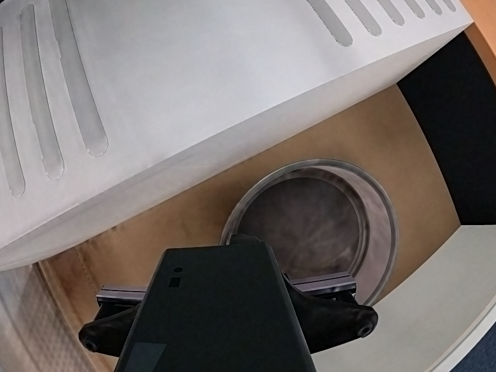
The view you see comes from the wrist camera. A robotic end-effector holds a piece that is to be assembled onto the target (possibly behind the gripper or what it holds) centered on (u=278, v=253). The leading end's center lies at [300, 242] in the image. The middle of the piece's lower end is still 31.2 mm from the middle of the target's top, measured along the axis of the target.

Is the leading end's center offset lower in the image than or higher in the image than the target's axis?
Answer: higher
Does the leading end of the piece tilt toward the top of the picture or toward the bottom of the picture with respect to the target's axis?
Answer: up
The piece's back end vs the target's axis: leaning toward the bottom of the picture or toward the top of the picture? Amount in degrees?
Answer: down, 10.5 deg
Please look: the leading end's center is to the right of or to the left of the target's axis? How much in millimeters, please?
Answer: right, 6.4 mm
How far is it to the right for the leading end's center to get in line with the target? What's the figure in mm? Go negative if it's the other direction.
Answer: -6.4
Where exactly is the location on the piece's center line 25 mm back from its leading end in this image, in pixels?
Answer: [315, 256]
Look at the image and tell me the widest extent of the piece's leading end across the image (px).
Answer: 146 px
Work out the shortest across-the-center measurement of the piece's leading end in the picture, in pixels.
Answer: 131 px
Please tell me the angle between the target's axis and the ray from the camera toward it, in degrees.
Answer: 15.0 deg
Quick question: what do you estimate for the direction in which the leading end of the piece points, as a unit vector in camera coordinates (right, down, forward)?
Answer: [-0.08, -0.01, 1.00]
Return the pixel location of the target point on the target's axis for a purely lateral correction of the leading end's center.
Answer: [289, 260]
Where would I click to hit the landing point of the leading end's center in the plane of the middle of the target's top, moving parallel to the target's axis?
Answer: [287, 237]
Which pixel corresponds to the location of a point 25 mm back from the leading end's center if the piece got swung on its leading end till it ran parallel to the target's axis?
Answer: [314, 247]
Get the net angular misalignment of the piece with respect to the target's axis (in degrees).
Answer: 10.5 deg
